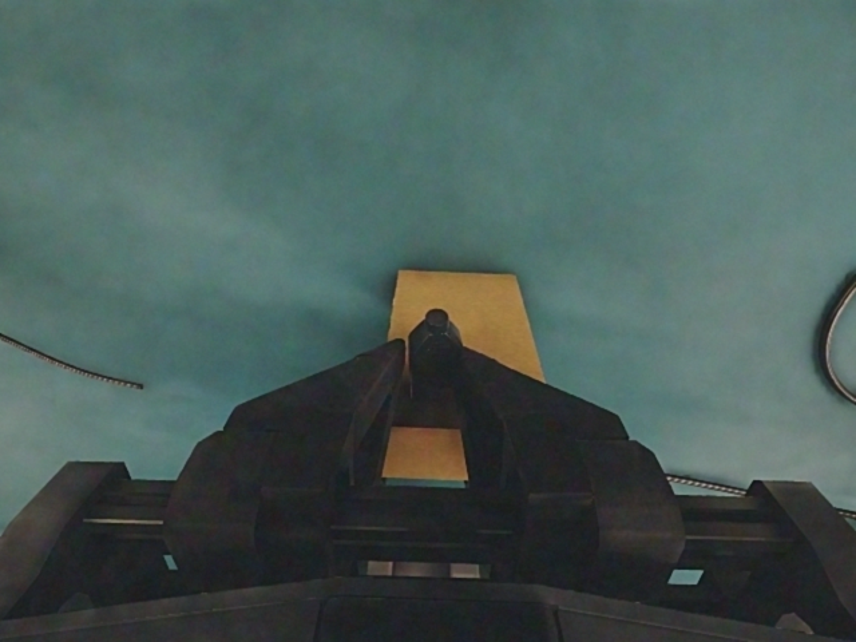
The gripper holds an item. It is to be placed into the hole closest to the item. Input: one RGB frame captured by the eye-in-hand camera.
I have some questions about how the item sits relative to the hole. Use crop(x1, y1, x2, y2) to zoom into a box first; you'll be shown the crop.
crop(340, 280, 520, 460)
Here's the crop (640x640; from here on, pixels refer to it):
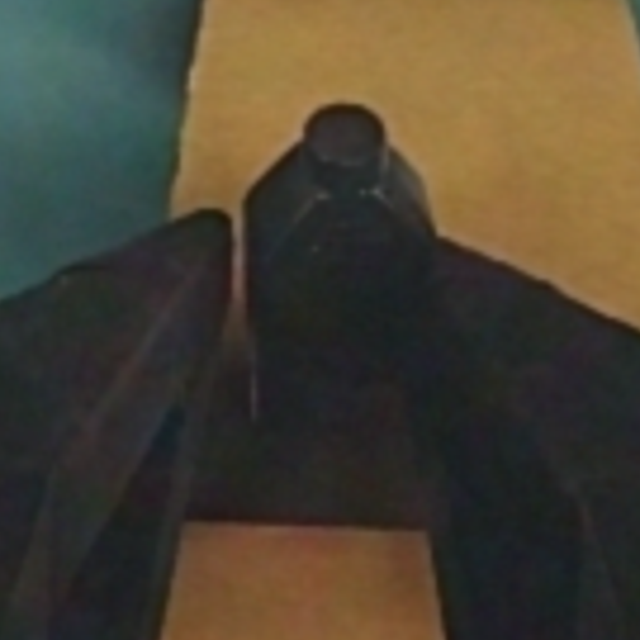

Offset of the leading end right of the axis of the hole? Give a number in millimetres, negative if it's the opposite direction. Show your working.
Leading end at [332, 354], hole at [360, 382]
Gap along the axis ≈ 3.6 mm
Pushed straight in, it lands at [331, 379]
Its miss has a component of 29.5 px left
Scale that way ≈ 9.29 px/mm
Offset = 29.5 / 9.29 = 3.2 mm
=> -3.2

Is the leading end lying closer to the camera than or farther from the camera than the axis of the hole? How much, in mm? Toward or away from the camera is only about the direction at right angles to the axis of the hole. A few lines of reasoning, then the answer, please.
Leading end at [332, 354], hole at [360, 382]
Gap along the axis ≈ 3.6 mm
Pushed straight in, it lands at [331, 379]
Its miss has a component of 1.3 px farther from the camera
Scale that way ≈ 6.45 px/mm
Offset = 1.3 / 6.45 = 0.2 mm
=> Farther, 0.2 mm

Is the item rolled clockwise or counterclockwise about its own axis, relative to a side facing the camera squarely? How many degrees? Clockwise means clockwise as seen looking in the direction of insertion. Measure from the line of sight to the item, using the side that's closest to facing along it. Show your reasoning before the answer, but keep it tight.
Across its leading end, its midline runs from [250, 363] to [413, 344]
Square to the camera, that would run from [250, 349] to [415, 359]
So it's rolled about 12° counterclockwise
=> Counterclockwise, 12°

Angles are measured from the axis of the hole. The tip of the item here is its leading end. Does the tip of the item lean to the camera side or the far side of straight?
It leans to the far side, by 13°.

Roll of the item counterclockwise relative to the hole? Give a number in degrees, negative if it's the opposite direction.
11

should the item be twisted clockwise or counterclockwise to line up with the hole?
clockwise

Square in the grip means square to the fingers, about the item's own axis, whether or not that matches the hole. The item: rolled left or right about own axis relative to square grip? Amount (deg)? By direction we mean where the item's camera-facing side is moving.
Right, 10°
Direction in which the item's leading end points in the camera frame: [-0.02, 0.66, 0.75]
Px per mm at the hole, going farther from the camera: 6.5
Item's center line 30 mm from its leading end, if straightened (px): [345, 121]
